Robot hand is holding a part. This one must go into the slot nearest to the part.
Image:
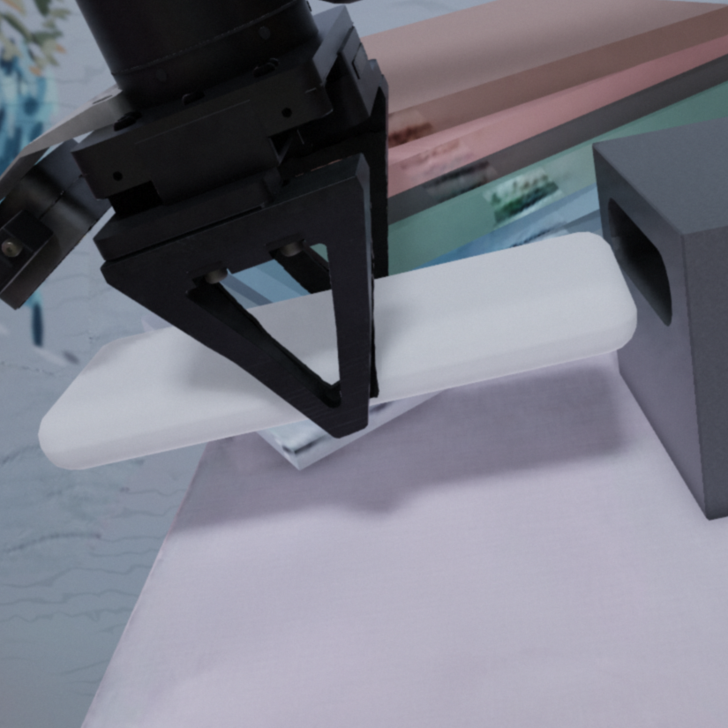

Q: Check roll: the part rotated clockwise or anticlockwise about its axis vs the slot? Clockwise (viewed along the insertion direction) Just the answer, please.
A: Anticlockwise

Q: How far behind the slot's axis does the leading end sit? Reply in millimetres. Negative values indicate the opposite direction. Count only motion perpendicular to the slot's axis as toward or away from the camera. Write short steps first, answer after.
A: Leading end at (624, 280), slot at (637, 258)
Gap along the axis ≈ 8.4 mm
Pushed straight in, it lands at (651, 275)
Its miss has a component of 10.4 px toward the viewer
Scale that way ≈ 0.7 px/mm
Offset = 10.4 / 0.7 = 14.9 mm
Answer: -14.9

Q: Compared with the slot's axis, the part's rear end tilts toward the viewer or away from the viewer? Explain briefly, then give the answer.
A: If it were straight, the part would be seen about 79° from end-on
It's seen about 86° from end-on
Its rear end leans 86 - 79 = 7° away from the viewer, so its leading end points toward the viewer
Answer: Away

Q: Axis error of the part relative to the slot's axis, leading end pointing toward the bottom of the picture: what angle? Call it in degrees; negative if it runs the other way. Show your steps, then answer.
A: Leading end at (624, 280)
50 mm back along its center line: (466, 316)
If it were straight, that would be at (464, 313)
The difference has a component of 3.9 px toward the bottom of the picture
At about 3.26 px/mm, that's 3.9 / 3.26 = 1.2 mm
Its rear end leans asin(1.2 / 50) = 1° that way, so its leading end points toward the top of the picture
Answer: -1

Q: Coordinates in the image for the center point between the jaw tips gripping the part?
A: (360, 367)

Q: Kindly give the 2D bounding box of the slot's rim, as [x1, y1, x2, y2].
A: [608, 198, 671, 325]

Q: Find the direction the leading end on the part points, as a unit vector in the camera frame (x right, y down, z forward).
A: [0.97, -0.22, -0.08]

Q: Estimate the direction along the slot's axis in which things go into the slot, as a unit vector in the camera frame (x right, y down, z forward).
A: [0.98, -0.20, 0.05]

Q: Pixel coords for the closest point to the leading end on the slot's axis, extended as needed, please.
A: (611, 263)

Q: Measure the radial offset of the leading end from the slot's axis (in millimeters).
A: 16.0
